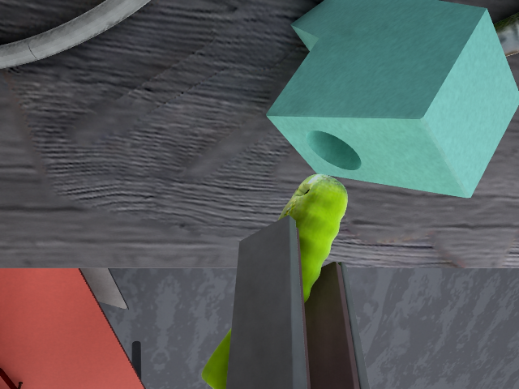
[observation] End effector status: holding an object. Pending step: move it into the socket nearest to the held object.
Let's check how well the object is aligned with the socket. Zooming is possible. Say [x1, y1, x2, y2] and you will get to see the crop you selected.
[250, 110, 450, 310]
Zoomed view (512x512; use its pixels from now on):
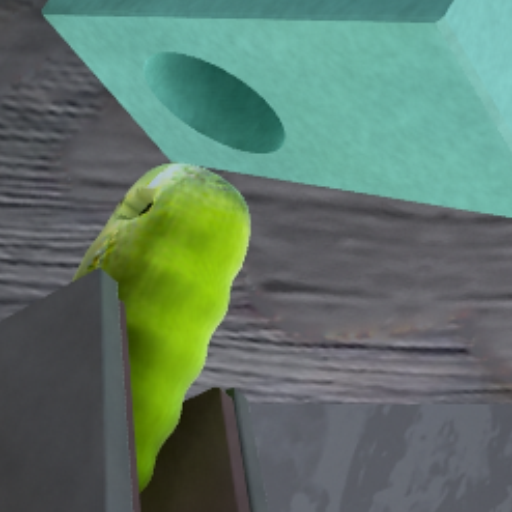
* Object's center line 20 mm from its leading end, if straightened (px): [132, 300]

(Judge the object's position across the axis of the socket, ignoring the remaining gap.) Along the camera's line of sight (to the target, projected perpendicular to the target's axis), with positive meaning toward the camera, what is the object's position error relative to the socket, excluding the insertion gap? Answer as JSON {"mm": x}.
{"mm": 3}

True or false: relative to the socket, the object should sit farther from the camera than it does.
True
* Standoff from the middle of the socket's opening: 1.2 cm

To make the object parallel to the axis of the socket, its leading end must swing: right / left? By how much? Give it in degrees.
Right, 5°

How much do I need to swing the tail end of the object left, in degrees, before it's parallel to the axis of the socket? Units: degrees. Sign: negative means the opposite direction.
5
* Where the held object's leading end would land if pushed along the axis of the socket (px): [248, 114]

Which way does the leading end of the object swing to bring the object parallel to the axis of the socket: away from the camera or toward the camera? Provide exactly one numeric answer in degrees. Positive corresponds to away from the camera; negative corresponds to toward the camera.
1
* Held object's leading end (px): [207, 180]
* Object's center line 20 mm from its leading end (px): [143, 306]

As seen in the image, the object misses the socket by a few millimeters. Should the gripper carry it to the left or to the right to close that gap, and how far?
To the left, 5 mm
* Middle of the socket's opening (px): [212, 104]
